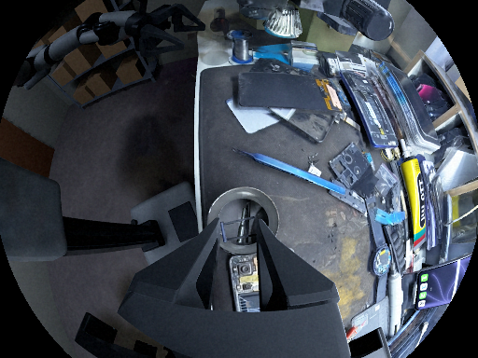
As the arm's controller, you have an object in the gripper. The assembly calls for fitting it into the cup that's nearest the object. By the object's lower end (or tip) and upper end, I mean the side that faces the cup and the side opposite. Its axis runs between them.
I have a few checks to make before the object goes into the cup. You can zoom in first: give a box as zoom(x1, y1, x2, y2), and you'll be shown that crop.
zoom(180, 170, 320, 310)
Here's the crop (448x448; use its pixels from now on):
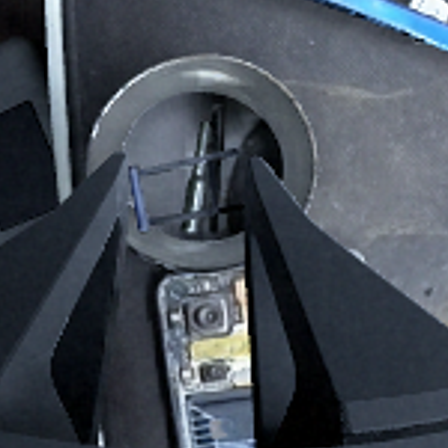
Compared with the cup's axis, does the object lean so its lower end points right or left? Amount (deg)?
Hard to tell from this view: somewhere between 59° left and 7° right. I'd look again from closer, or from another side.
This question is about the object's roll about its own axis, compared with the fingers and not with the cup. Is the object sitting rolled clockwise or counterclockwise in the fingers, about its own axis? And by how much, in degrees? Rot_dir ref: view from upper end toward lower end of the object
13° counterclockwise
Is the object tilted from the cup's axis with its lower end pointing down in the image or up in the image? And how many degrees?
Hard to tell from this view: somewhere between 9° up and 57° down. I'd look again from closer, or from another side.
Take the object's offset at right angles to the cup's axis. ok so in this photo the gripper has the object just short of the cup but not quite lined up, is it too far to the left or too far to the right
too far to the left
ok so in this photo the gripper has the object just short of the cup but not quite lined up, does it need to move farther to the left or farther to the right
farther to the right
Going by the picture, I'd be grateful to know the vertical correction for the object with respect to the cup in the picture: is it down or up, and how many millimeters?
Up, 6.3 mm
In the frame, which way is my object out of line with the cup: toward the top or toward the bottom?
bottom
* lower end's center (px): (188, 190)
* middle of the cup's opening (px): (201, 164)
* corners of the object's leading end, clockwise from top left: (128, 168), (236, 148), (251, 211), (139, 233)
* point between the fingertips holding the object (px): (187, 175)
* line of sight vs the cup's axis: 1°
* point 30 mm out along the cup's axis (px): (202, 162)
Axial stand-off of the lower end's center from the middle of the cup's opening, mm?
Hard to tell when looking along the axis: roughly 0 to 15 mm. A look from the side would settle it.
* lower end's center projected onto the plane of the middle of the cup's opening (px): (189, 190)
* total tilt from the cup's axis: 13°
